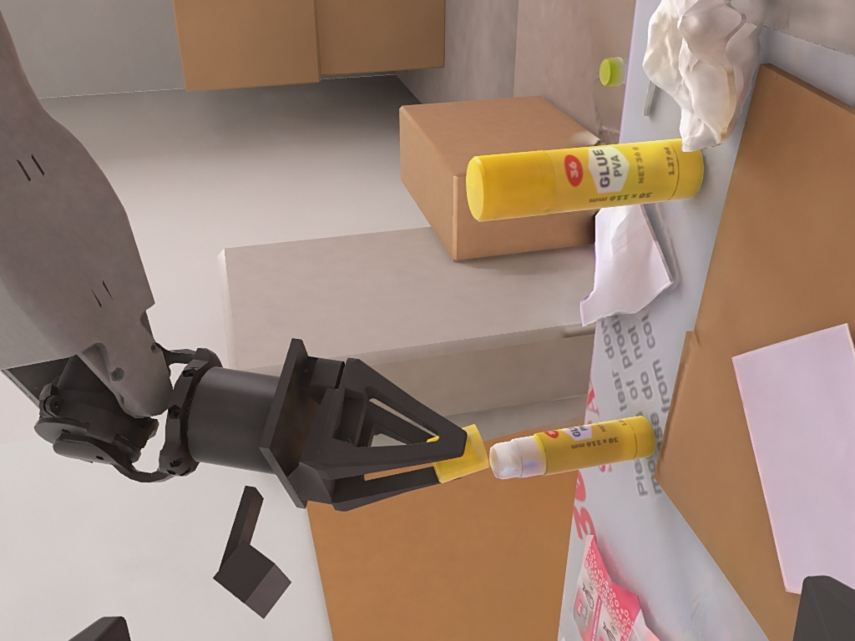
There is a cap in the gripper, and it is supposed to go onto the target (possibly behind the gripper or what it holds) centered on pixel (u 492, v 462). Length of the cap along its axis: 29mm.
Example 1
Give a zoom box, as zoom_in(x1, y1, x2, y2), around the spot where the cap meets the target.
zoom_in(410, 370, 530, 490)
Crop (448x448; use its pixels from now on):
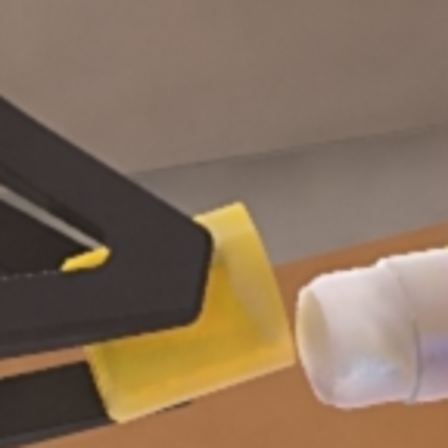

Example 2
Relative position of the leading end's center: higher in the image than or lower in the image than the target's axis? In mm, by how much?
11 mm higher

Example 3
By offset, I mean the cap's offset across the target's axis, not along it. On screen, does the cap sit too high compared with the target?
Yes

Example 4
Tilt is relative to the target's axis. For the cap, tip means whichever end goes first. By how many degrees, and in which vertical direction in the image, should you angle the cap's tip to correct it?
8.7° down

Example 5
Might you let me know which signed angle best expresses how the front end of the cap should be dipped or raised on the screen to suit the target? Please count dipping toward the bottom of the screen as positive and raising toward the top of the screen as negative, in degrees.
+8.7°

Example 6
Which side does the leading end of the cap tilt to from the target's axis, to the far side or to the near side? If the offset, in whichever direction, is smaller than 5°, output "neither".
Near side

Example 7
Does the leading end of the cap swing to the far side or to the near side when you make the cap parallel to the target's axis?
Far side

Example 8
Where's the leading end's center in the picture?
[265, 283]

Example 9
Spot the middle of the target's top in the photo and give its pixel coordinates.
[306, 346]

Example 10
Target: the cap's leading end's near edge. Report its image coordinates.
[276, 282]

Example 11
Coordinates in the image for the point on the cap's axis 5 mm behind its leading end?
[235, 293]

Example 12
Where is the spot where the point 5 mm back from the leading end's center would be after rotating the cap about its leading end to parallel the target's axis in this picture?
[234, 288]

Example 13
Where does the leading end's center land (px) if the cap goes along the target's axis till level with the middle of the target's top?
[297, 277]
